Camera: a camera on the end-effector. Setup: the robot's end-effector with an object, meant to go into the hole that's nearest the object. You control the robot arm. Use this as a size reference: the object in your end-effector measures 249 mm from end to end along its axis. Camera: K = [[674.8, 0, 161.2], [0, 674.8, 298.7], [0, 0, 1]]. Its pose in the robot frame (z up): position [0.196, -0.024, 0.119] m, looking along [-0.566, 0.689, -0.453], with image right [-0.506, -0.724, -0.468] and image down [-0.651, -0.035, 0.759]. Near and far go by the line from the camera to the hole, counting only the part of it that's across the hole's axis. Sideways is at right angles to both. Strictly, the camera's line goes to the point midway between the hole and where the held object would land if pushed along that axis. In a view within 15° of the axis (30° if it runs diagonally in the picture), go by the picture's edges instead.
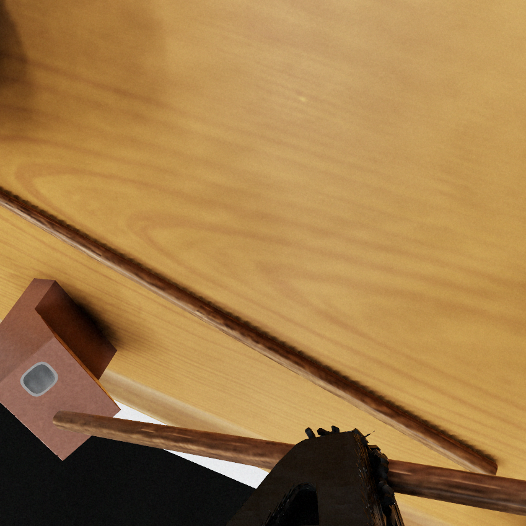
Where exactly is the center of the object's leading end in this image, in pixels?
(59, 419)
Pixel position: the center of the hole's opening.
(39, 379)
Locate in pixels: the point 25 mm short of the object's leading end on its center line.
(96, 425)
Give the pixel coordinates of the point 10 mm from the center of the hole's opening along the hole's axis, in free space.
(47, 391)
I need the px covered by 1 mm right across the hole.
2.6
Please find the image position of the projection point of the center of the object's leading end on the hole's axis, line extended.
(65, 420)
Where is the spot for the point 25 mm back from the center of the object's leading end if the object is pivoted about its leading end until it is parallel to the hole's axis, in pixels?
(84, 459)
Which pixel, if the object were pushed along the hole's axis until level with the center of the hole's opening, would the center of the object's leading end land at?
(34, 378)
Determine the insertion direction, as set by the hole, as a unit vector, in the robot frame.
[0.00, 0.90, -0.44]
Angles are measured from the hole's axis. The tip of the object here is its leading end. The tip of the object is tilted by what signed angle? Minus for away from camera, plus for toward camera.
-17°
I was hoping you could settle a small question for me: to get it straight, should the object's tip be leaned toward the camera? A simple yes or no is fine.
Yes
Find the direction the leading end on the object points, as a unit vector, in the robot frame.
[-0.19, 0.98, -0.04]
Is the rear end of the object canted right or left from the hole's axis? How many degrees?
21° right
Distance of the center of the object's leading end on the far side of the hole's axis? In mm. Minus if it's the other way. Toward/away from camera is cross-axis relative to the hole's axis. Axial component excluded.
-2
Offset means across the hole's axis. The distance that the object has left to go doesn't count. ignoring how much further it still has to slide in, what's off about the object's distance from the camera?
it's too close
